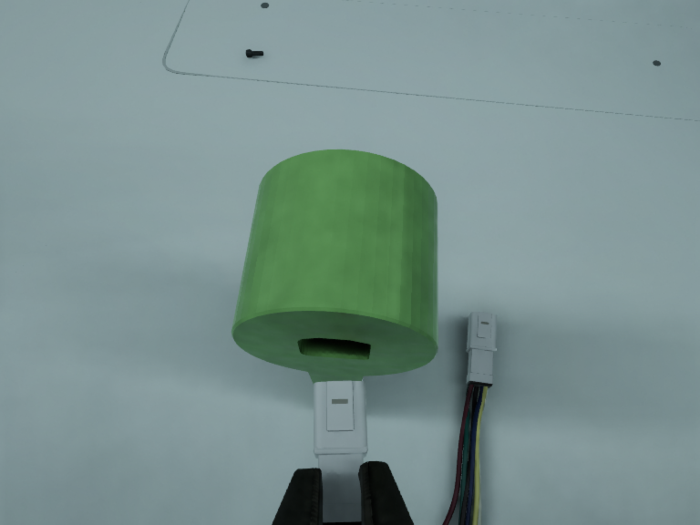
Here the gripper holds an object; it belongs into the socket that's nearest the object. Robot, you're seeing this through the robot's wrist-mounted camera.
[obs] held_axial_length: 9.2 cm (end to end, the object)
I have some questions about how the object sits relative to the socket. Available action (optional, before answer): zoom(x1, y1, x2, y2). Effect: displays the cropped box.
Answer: zoom(250, 225, 550, 525)
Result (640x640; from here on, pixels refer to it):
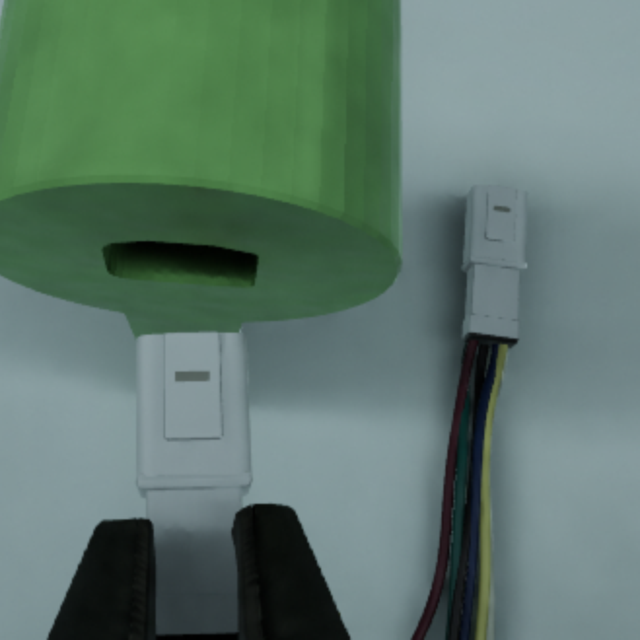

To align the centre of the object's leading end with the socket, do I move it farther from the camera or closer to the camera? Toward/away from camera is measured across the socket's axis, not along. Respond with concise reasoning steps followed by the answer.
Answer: Leading end at (192, 339), socket at (180, 264)
Gap along the axis ≈ 8.5 mm
Pushed straight in, it lands at (199, 257)
Its miss has a component of 8.5 px closer to the camera
Scale that way ≈ 2.95 px/mm
Offset = 8.5 / 2.95 = 2.9 mm
So: Farther

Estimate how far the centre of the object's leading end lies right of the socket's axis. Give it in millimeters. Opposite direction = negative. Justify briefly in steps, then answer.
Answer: Leading end at (192, 339), socket at (180, 264)
Gap along the axis ≈ 8.5 mm
Pushed straight in, it lands at (199, 257)
Its miss has a component of 18.3 px right
Scale that way ≈ 9.57 px/mm
Offset = 18.3 / 9.57 = 1.9 mm
So: 1.9

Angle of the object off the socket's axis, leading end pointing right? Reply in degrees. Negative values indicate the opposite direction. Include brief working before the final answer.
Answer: Leading end at (192, 339)
20 mm back along its center line: (186, 558)
If it were straight, that would be at (173, 557)
The difference has a component of 13.1 px right
At about 10.92 px/mm, that's 13.1 / 10.92 = 1.2 mm
Its back end leans asin(1.2 / 20) = 3° that way, so its leading end points left
So: -3

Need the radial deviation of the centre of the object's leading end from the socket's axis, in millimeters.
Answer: 3.5
